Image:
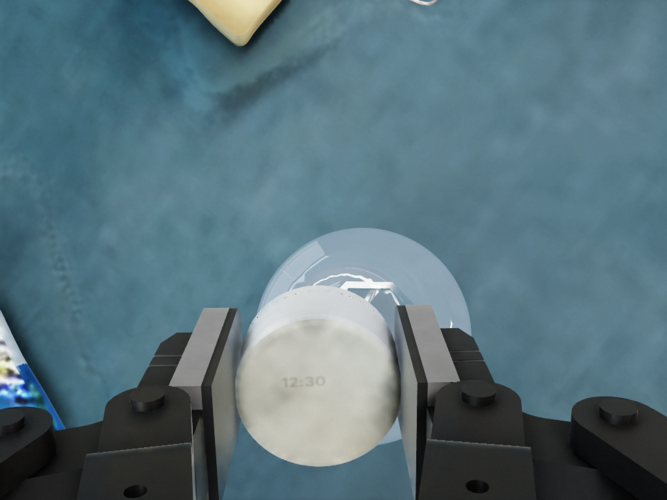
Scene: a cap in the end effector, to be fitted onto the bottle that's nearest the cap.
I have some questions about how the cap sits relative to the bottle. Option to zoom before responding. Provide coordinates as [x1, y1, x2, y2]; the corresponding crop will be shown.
[140, 150, 490, 500]
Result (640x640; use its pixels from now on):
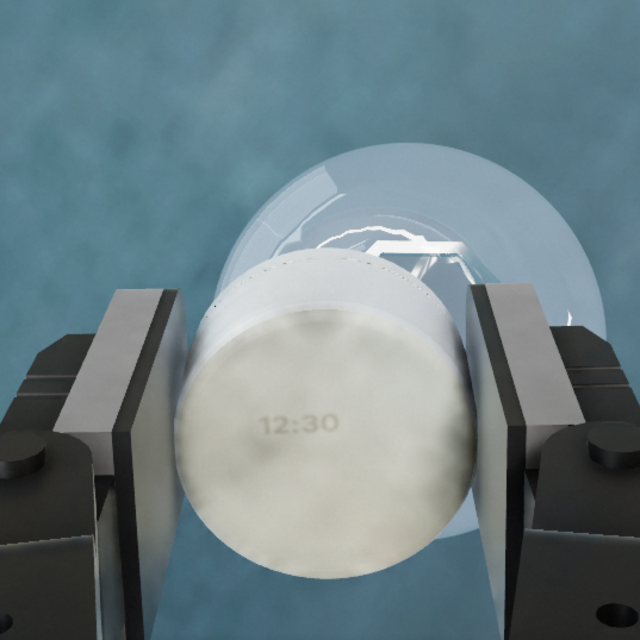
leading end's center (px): [327, 377]
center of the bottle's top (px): [418, 344]
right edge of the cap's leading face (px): [467, 377]
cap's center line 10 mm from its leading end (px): [326, 417]
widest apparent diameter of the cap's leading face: 279 px
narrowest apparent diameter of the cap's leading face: 254 px
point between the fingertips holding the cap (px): [326, 393]
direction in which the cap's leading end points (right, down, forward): [0.00, -0.30, 0.95]
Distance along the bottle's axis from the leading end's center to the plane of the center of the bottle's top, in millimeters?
Unclear when looking along the axis: about 0 to 14 mm. A side view would help.
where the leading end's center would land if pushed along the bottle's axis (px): [329, 373]
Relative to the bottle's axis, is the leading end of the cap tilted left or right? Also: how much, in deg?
0 degrees
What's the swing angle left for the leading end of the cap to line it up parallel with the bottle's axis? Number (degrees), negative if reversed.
0
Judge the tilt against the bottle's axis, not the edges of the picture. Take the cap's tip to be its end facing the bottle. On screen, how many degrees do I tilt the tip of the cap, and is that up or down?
22°, down
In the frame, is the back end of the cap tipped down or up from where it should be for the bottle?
down
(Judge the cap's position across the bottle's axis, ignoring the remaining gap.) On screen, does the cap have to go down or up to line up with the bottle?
Up
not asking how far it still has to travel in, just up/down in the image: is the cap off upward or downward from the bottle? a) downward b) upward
a
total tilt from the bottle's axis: 22 degrees
